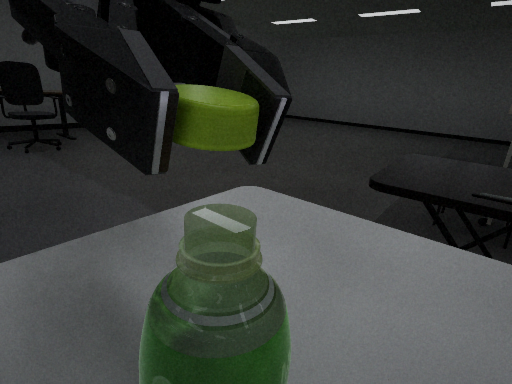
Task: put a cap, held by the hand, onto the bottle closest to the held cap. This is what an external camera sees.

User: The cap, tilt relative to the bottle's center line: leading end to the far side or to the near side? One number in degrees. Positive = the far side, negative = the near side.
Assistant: 9

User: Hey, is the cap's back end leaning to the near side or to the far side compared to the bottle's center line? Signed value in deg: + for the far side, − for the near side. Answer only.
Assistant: -9
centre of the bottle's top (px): [221, 217]
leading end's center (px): [208, 133]
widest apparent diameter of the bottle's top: 73 px
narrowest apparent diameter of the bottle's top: 31 px
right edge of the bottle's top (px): [257, 217]
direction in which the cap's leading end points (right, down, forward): [-0.15, 0.87, 0.46]
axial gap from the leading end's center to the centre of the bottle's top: 29.3 mm
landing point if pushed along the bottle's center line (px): [207, 217]
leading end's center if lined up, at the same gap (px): [223, 134]
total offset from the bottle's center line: 4.7 mm
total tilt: 10°
